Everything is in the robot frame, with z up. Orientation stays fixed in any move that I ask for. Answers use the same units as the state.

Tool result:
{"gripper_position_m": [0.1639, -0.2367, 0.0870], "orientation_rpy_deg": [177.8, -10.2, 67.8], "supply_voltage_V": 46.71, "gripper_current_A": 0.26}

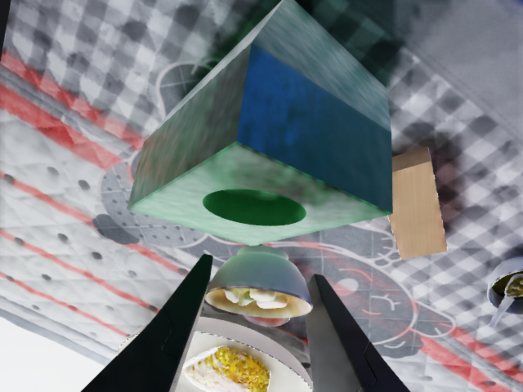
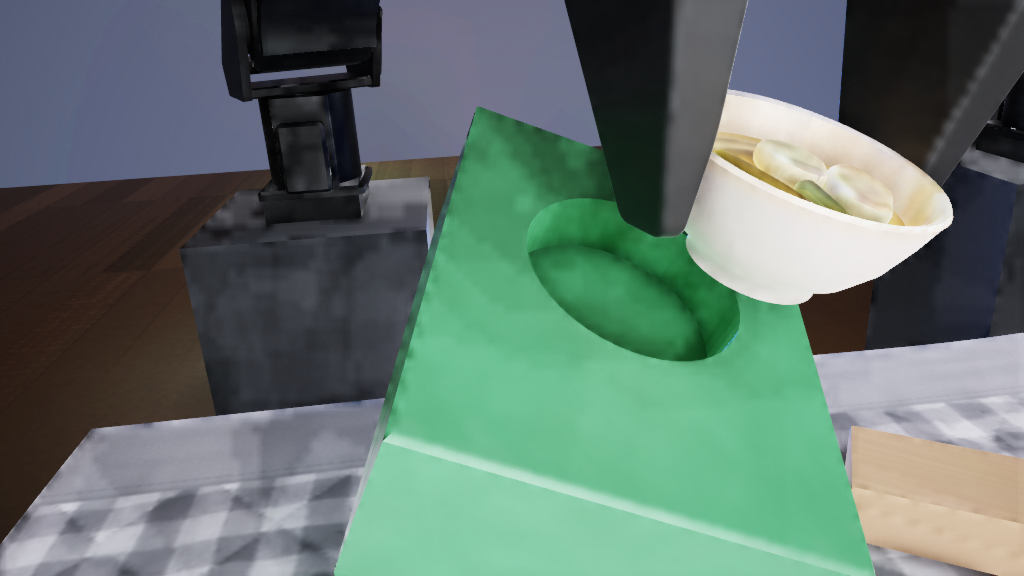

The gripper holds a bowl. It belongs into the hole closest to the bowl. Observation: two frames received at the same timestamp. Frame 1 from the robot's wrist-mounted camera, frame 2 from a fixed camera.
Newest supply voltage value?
46.71 V
